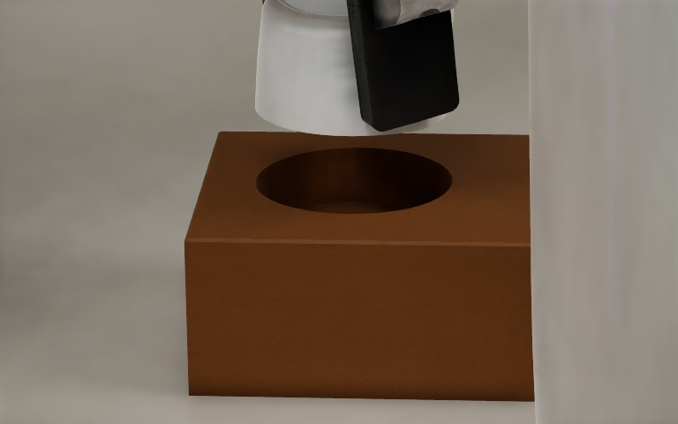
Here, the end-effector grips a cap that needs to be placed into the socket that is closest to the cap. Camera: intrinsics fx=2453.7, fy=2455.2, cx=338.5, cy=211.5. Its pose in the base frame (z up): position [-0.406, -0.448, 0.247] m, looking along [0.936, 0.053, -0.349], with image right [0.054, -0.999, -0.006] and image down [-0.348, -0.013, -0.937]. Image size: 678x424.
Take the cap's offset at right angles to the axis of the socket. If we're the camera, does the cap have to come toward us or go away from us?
away from us
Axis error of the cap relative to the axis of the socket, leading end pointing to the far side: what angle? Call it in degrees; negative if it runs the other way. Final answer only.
-0.2
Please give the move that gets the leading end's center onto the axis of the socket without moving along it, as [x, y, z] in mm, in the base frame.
[2.3, -0.4, 0.0]
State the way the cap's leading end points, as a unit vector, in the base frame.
[-0.01, 0.03, -1.00]
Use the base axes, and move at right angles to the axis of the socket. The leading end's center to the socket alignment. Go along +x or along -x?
+x
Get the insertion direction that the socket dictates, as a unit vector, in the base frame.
[0.00, 0.00, -1.00]
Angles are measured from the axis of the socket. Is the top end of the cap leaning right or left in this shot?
Right.
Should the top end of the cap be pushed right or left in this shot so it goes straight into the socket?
Left.
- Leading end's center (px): (350, 108)
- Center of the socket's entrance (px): (353, 179)
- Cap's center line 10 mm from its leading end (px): (352, 66)
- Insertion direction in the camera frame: [0.01, 0.94, 0.35]
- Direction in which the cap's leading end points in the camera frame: [-0.02, 0.94, 0.35]
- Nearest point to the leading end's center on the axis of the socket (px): (353, 105)
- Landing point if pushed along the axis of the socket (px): (351, 182)
